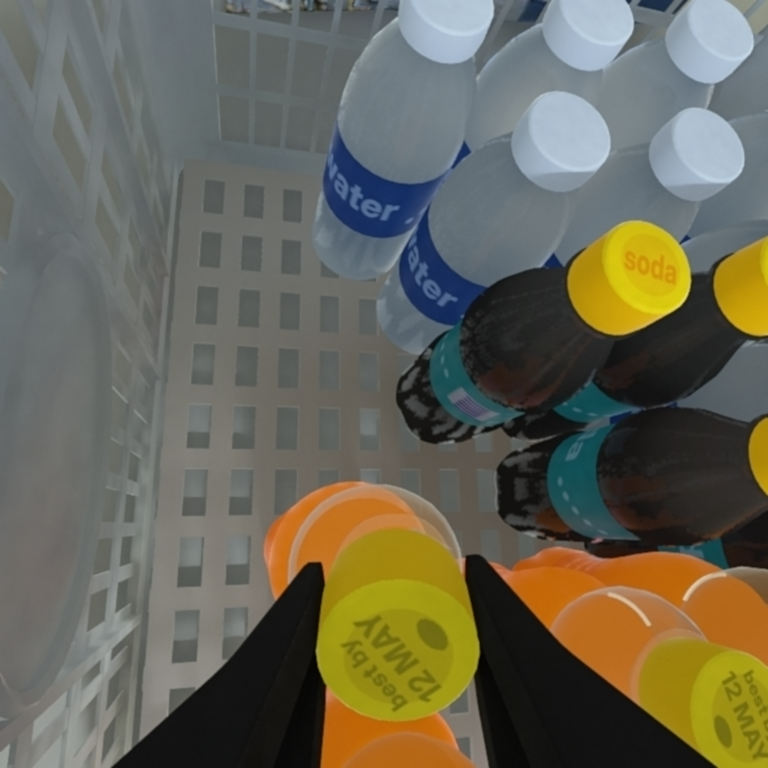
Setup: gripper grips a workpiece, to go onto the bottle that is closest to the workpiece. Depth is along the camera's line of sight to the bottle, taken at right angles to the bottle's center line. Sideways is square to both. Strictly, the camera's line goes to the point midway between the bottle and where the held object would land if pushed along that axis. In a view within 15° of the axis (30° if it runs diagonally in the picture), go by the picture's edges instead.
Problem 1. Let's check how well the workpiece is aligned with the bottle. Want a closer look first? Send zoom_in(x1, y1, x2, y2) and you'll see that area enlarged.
zoom_in(200, 470, 460, 730)
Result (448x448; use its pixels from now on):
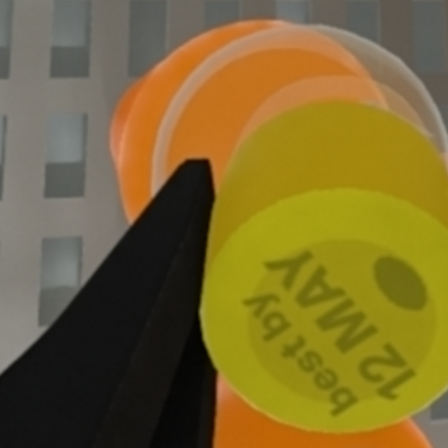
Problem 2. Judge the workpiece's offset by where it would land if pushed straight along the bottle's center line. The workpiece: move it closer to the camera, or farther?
Farther
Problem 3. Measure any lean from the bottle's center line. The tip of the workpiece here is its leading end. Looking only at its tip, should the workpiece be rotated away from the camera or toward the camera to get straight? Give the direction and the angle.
Toward the camera, 2°
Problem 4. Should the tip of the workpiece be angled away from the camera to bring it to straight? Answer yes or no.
no
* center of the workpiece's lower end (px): (335, 209)
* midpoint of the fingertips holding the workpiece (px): (336, 195)
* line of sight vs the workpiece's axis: 33°
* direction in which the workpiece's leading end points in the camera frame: [-0.01, -0.22, 0.98]
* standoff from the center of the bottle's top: 0.008 m
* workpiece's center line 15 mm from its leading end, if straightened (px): (374, 225)
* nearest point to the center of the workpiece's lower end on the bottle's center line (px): (390, 204)
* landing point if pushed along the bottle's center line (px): (318, 202)
